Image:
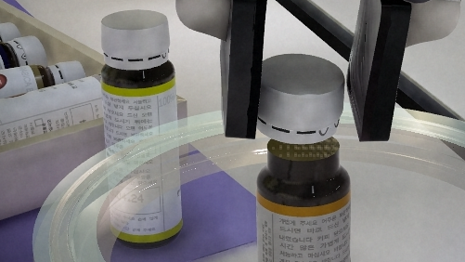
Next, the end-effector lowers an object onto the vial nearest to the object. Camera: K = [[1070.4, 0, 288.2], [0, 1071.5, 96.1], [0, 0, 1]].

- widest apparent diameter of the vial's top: 73 px
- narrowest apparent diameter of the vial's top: 30 px
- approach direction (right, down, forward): [0.01, 0.93, 0.38]
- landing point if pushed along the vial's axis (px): (296, 154)

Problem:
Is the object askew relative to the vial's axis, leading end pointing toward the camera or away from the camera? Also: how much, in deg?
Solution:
7 degrees away

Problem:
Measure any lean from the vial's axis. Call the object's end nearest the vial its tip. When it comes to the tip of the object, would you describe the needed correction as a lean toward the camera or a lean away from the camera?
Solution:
Toward

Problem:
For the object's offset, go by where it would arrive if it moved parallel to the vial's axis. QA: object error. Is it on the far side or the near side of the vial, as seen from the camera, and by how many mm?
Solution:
Near side, 5.6 mm

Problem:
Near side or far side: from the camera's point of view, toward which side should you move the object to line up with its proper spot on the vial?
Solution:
Far side
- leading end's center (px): (295, 122)
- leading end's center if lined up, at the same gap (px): (303, 113)
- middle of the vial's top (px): (303, 145)
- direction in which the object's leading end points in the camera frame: [-0.08, 0.87, 0.49]

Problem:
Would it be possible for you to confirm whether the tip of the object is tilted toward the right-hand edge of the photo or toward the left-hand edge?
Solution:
It is tilted toward the left-hand edge.
